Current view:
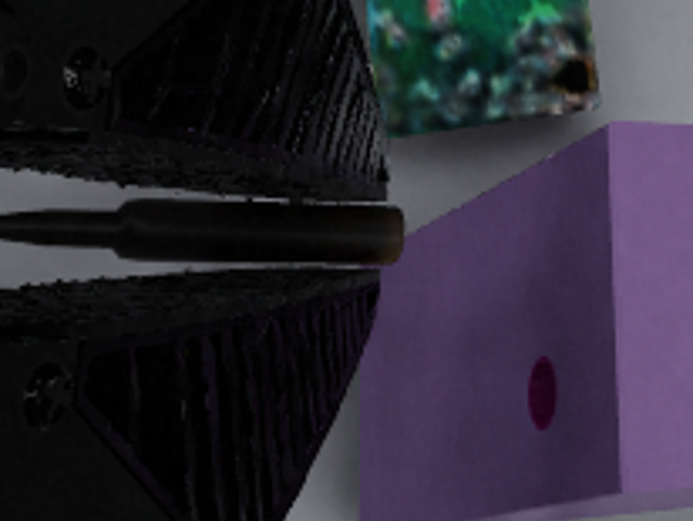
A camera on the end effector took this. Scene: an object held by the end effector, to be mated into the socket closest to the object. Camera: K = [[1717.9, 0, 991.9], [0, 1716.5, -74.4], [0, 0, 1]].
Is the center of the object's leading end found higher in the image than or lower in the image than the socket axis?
higher

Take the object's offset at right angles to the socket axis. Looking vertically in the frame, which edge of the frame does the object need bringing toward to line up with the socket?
The bottom edge

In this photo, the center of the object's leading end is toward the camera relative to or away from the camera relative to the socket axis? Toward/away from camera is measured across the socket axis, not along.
away

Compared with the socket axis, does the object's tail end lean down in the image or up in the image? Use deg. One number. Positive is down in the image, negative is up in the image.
-1

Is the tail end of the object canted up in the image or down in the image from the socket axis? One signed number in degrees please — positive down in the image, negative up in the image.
-1

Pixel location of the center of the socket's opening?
[542, 393]

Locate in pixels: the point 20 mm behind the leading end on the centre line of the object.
[210, 231]

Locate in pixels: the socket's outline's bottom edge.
[541, 426]

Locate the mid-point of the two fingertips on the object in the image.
[344, 234]

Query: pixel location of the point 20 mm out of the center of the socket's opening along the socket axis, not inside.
[368, 402]

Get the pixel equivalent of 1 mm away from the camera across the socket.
3.4

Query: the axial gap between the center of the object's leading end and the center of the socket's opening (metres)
0.0166 m

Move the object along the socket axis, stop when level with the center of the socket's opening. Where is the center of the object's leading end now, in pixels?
[534, 235]

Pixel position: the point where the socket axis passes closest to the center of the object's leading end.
[399, 401]
